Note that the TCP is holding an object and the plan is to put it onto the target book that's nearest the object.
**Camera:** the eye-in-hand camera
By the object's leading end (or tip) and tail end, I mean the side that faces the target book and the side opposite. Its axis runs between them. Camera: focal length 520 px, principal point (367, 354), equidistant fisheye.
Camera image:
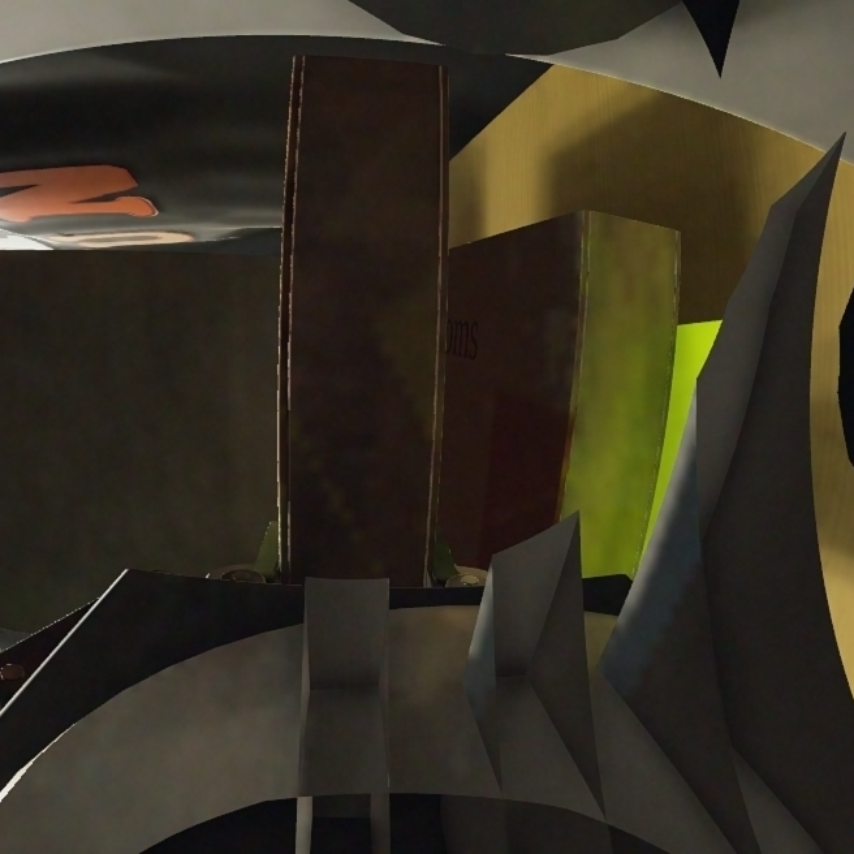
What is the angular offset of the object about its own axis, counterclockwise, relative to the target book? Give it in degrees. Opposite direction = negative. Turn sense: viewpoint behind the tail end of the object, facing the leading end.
1
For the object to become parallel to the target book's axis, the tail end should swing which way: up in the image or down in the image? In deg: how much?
0°
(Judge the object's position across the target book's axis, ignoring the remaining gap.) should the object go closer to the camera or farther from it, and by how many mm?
farther from the camera, 11 mm
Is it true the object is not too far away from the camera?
Yes
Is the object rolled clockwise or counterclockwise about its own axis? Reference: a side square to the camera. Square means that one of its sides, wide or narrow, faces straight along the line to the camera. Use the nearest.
Clockwise
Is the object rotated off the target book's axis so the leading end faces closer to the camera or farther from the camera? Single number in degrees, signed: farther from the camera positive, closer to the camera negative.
-5
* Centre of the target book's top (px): (452, 508)
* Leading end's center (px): (387, 481)
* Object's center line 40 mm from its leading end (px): (292, 481)
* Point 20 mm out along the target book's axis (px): (410, 510)
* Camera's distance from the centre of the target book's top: 24.1 cm
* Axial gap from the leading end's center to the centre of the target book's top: 33 mm
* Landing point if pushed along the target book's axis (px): (460, 480)
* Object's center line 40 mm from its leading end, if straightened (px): (292, 480)
